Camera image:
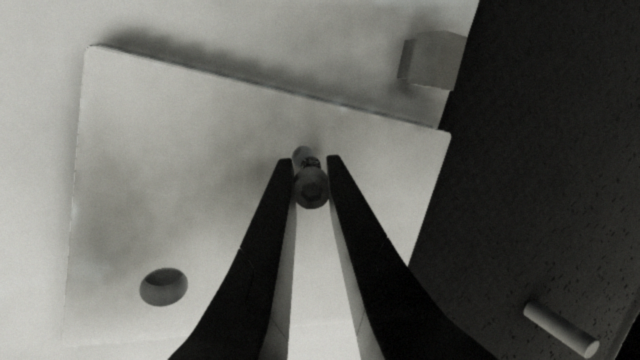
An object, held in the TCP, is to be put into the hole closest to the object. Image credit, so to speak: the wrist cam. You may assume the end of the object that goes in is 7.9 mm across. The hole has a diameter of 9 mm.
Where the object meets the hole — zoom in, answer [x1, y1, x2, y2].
[270, 100, 370, 200]
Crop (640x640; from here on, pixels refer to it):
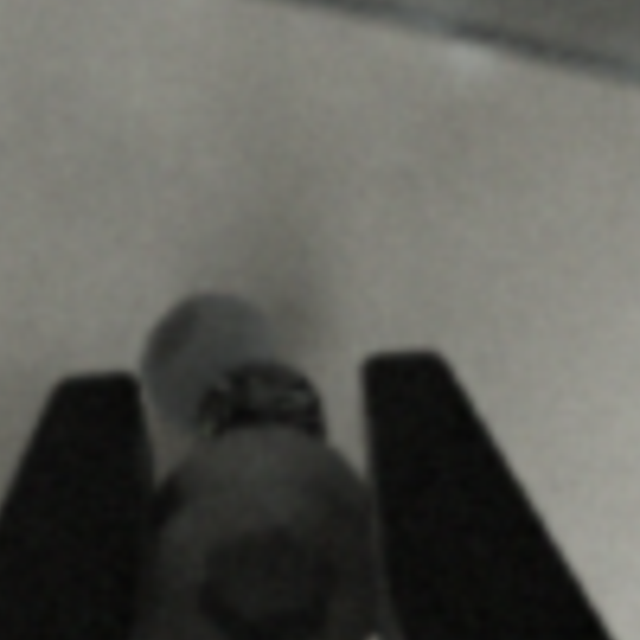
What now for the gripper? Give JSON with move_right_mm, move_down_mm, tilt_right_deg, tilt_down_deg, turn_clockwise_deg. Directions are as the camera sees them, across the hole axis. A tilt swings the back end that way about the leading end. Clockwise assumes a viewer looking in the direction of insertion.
{"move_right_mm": -1.9, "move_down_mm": -2.9, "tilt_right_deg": 22, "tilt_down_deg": 0, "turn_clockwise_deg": 0}
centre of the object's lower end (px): (261, 419)
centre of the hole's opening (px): (211, 363)
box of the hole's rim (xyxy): [143, 293, 277, 432]
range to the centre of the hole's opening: 13.9 cm
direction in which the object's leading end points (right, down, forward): [-0.03, -0.34, 0.94]
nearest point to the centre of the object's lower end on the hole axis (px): (232, 378)
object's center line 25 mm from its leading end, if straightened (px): (446, 553)
